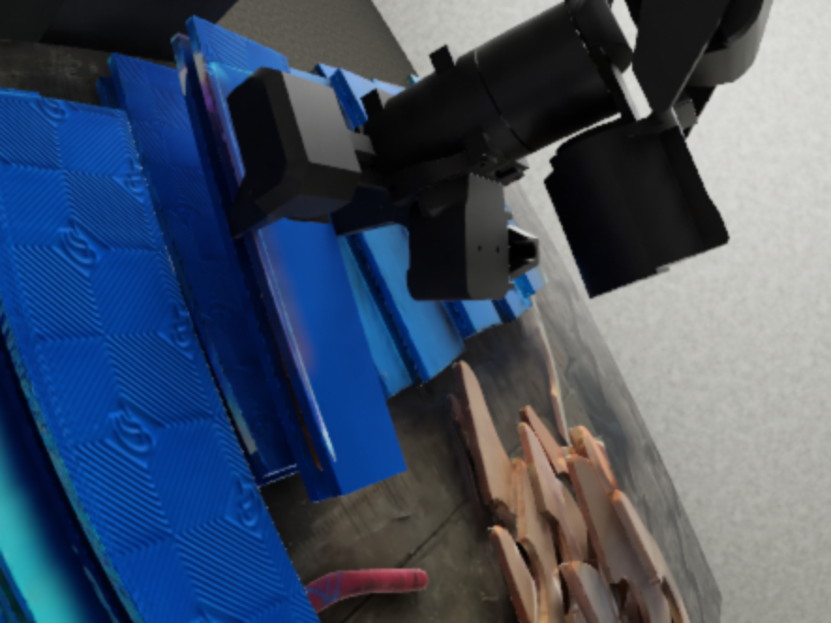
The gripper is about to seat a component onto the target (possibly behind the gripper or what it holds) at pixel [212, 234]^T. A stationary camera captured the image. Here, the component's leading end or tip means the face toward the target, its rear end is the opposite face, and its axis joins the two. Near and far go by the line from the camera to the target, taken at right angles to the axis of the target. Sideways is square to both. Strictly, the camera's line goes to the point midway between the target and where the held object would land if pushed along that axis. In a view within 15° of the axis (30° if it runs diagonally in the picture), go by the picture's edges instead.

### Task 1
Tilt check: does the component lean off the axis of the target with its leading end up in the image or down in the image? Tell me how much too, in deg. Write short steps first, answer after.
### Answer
Leading end at [263, 250]
20 mm back along its center line: [287, 235]
If it were straight, that would be at [286, 232]
The difference has a component of 3.7 px down in the image
At about 1.77 px/mm, that's 3.7 / 1.77 = 2.1 mm
Its rear end leans asin(2.1 / 20) = 6° that way, so its leading end points up in the image
Answer: up, 6°

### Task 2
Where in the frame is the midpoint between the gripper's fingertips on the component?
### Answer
[276, 231]

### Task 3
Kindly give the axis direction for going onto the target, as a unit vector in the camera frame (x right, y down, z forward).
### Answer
[-0.78, 0.40, 0.48]

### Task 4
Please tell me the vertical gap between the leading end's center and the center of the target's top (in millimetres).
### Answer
24.9 mm

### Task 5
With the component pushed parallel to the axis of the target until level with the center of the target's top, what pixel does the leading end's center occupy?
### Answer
[237, 272]
